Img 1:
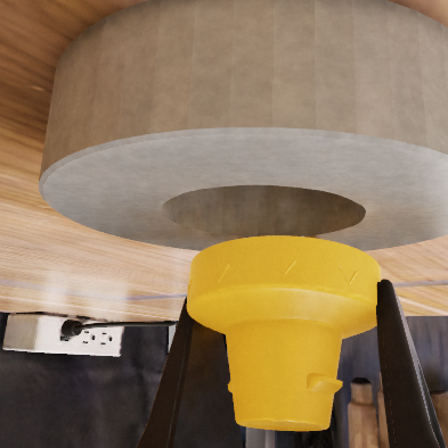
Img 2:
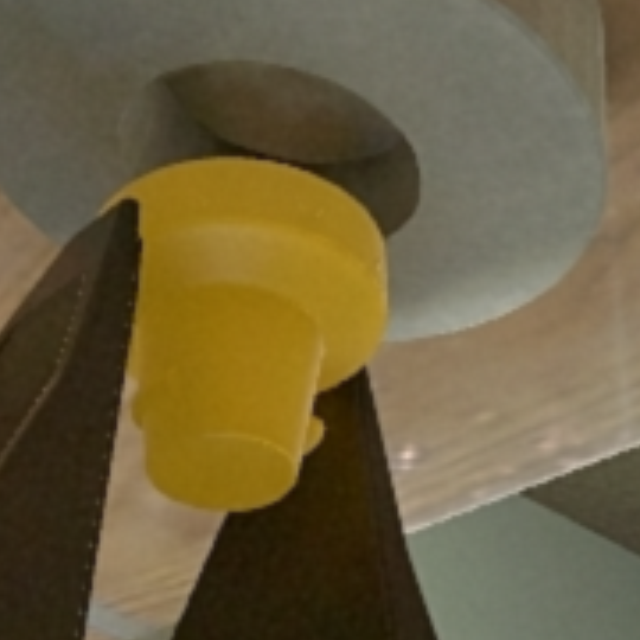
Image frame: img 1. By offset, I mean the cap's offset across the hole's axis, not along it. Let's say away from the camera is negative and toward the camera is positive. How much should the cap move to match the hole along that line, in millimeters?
+4.3 mm
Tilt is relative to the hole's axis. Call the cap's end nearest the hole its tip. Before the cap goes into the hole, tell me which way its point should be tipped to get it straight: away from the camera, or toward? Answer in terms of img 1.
Toward
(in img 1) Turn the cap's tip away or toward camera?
toward
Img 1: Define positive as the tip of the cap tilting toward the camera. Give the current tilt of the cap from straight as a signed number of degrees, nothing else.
-10
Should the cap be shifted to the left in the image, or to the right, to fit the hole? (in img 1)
It should be shifted to the left.
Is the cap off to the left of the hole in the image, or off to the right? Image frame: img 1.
It's off to the right.
